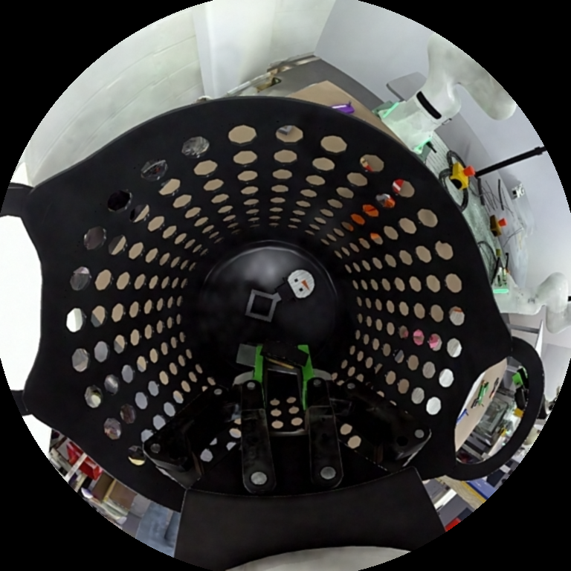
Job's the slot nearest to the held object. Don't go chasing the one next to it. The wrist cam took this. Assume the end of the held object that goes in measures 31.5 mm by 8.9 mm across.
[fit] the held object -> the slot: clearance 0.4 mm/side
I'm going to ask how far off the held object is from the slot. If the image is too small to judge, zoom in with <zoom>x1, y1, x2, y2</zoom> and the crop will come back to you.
<zoom>220, 310, 320, 410</zoom>
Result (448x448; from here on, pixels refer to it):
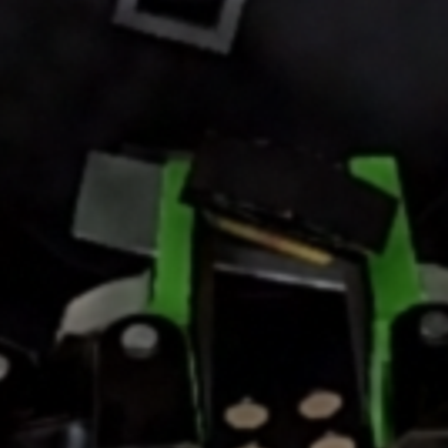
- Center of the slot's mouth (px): (280, 229)
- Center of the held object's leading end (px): (278, 227)
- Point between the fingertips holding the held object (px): (274, 215)
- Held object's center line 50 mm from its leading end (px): (292, 196)
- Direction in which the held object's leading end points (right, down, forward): [-0.05, 0.44, 0.90]
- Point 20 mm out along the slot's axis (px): (283, 222)
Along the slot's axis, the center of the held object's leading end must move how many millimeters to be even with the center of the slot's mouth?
Can't tell exactly when looking along the axis: probably 4 to 23 mm. A side view would settle it.
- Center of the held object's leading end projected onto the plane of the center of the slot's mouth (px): (277, 230)
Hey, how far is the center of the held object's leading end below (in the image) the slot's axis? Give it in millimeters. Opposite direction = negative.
0.2
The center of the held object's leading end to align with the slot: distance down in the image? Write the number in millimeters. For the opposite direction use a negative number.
-0.2
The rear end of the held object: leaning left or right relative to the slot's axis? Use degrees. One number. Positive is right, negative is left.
1
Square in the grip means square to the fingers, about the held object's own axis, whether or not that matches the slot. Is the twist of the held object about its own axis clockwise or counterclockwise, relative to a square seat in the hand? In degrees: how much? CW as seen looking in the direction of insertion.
Clockwise, 22°
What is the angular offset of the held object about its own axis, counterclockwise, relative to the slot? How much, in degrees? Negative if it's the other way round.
-10
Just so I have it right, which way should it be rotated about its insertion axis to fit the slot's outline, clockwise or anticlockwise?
Anticlockwise
